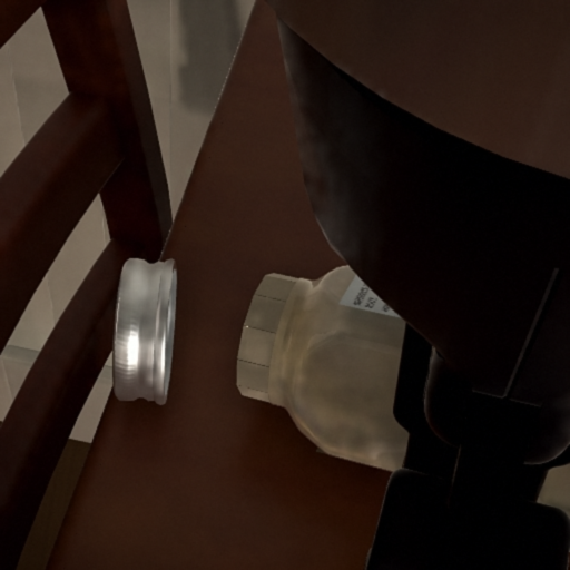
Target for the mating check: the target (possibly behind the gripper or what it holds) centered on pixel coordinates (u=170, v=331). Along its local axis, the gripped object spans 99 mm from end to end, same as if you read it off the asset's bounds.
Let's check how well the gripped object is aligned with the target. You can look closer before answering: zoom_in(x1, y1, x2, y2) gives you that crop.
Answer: zoom_in(120, 180, 420, 480)
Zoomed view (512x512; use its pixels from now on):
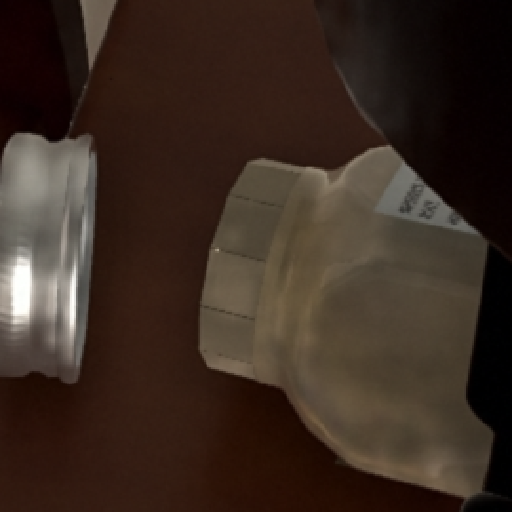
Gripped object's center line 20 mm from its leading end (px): (353, 289)
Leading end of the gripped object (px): (235, 261)

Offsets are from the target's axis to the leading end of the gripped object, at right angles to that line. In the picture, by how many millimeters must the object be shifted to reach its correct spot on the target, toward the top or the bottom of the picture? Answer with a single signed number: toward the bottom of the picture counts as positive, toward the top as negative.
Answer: +1.1 mm
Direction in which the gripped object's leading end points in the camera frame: [-0.95, -0.21, 0.22]
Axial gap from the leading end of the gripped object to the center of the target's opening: 2.45 cm
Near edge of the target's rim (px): (78, 258)
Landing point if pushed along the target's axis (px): (84, 252)

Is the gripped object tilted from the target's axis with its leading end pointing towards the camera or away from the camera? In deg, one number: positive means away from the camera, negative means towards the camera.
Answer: 16

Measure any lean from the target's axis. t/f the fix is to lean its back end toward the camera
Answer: false
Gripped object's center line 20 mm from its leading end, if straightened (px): (356, 269)
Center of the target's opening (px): (85, 258)

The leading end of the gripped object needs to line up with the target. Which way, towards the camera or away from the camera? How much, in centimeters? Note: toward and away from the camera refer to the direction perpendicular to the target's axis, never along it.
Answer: Unclear from this view: somewhere between 1.60 cm towards and 0.70 cm away. A closer look or another angle would help.
